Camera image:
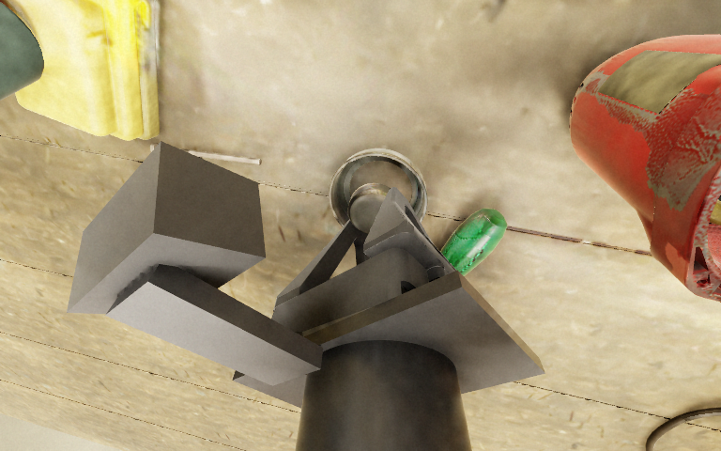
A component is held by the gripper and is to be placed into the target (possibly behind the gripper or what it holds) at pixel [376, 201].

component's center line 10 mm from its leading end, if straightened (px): [372, 213]
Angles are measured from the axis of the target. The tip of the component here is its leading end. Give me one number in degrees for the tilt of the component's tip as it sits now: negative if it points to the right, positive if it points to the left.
+5°
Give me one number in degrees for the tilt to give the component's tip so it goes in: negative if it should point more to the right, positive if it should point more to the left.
-5°
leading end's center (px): [375, 205]
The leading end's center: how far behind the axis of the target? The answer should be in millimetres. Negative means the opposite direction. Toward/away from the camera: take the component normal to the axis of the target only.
1.2
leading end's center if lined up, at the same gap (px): [375, 203]
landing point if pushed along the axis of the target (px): [375, 203]
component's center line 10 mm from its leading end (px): [373, 214]
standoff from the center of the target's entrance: 2.6 mm
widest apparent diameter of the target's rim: 94 px
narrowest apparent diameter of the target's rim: 84 px
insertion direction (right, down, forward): [0.20, -0.51, 0.84]
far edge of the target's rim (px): [363, 238]
